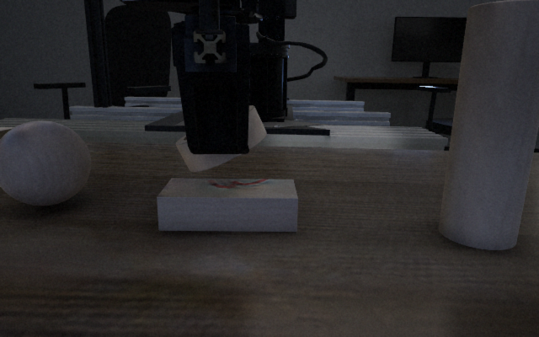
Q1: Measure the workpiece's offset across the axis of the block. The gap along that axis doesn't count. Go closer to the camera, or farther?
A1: Closer.

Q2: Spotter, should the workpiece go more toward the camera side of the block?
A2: Yes

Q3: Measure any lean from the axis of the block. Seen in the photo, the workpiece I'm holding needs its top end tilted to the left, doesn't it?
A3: No

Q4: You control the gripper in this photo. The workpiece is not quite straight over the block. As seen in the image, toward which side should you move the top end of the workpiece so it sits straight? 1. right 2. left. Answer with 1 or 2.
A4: 1
